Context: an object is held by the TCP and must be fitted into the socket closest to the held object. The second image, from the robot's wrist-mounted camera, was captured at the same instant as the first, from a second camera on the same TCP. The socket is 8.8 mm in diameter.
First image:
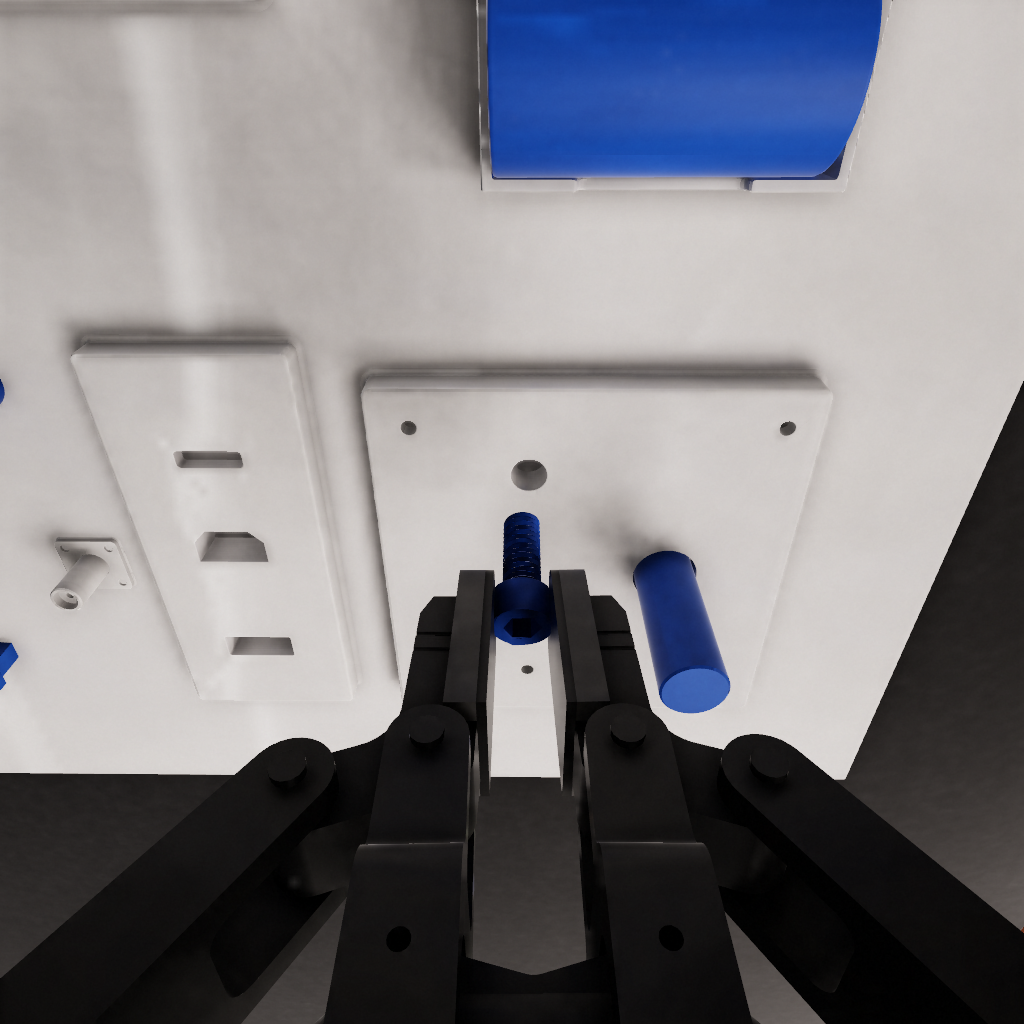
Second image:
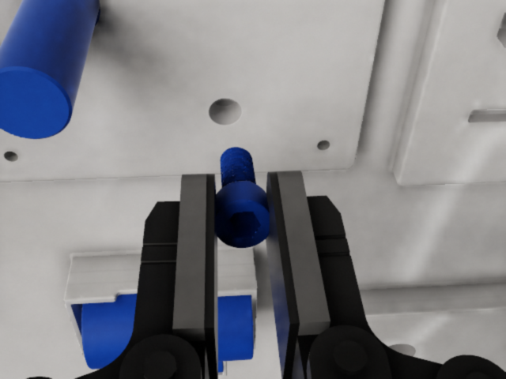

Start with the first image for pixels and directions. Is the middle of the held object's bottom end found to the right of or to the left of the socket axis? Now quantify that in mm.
1.9 mm left
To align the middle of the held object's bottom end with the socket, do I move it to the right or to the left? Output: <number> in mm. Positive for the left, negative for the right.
-1.9
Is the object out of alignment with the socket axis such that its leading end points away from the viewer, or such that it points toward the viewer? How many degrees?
11° toward
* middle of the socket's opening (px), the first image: (528, 475)
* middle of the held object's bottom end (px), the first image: (521, 523)
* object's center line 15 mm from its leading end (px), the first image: (521, 575)
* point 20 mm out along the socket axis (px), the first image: (529, 521)
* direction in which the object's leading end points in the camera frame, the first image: [0.01, -0.72, 0.70]
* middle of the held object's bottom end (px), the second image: (236, 160)
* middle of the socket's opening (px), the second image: (225, 112)
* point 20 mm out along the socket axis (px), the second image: (228, 158)
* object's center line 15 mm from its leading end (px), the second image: (239, 191)
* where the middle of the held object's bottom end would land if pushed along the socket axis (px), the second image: (232, 111)
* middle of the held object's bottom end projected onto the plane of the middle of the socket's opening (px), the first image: (521, 475)
